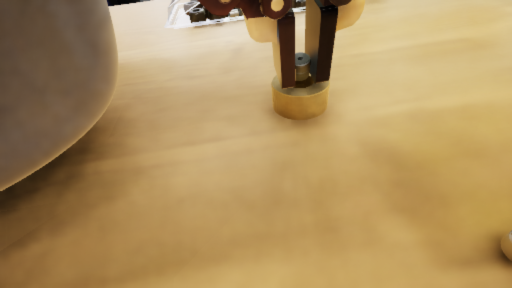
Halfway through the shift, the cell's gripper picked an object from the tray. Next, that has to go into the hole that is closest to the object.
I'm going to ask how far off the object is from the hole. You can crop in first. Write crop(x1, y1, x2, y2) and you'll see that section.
crop(260, 20, 360, 120)
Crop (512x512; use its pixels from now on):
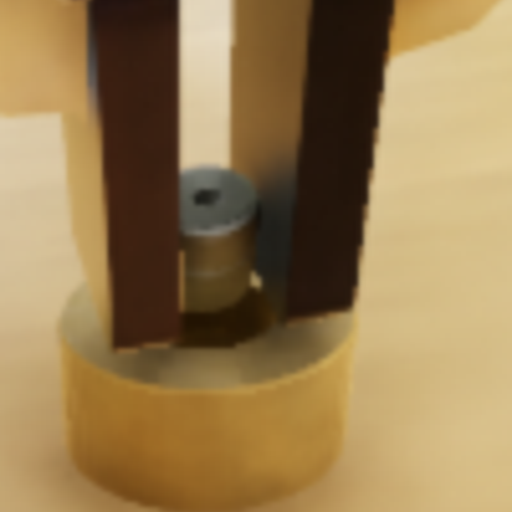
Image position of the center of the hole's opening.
(205, 312)
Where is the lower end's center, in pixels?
(201, 276)
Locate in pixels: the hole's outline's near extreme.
(204, 348)
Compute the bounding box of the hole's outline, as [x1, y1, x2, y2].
[133, 278, 278, 348]
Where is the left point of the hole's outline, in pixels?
(133, 313)
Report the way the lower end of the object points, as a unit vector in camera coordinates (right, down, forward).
[0.10, 0.50, 0.86]
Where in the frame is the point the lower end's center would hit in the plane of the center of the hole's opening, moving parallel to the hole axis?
(200, 313)
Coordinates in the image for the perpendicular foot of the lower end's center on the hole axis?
(206, 275)
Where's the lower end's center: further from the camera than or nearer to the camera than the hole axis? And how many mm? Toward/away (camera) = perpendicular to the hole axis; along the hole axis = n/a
Nearer, 0.2 mm
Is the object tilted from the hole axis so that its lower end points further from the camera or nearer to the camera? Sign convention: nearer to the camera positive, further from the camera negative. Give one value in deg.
-17
